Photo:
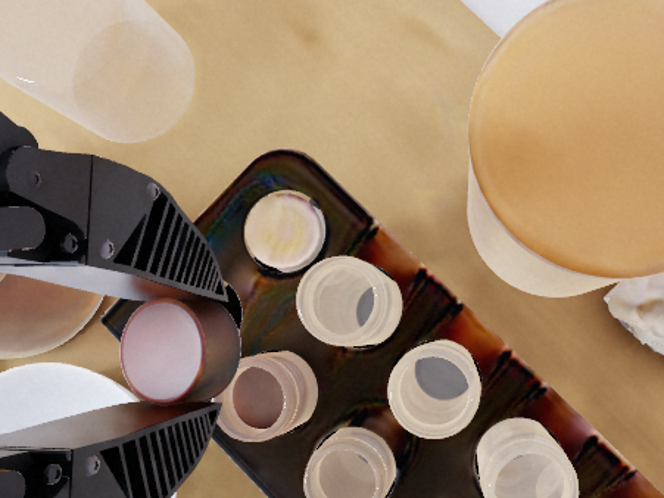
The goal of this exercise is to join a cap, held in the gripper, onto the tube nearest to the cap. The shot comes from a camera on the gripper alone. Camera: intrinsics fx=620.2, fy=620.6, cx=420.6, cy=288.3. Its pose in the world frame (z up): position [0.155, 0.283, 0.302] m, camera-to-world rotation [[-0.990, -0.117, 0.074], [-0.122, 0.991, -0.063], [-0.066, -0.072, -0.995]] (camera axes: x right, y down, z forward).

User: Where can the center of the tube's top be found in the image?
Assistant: x=249, y=400
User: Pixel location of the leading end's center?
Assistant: x=197, y=349
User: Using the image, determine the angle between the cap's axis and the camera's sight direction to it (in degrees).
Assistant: 39°
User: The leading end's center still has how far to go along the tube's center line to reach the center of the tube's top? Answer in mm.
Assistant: 14.9 mm
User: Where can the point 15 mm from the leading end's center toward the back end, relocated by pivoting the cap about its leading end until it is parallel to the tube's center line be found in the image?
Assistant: x=174, y=350
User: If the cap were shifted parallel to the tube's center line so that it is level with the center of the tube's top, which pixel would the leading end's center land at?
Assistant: x=217, y=348
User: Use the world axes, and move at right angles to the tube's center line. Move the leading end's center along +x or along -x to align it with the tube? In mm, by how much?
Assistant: -x, 12.7 mm
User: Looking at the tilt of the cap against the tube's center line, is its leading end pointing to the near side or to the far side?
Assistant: Near side
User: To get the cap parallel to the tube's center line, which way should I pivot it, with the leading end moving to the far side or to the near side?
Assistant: Far side
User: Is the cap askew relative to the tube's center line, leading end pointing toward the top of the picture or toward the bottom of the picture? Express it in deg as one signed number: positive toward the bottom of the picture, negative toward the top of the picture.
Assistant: 3
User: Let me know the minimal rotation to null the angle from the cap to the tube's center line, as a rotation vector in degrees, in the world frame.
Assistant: [2, -15, 0]
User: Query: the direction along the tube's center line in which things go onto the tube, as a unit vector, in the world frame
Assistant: [0.00, 0.00, -1.00]
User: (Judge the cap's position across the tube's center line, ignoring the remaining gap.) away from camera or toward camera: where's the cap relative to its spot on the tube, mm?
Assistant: away from camera, 7.8 mm
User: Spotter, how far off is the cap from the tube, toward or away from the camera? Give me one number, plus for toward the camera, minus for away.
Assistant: -7.8 mm
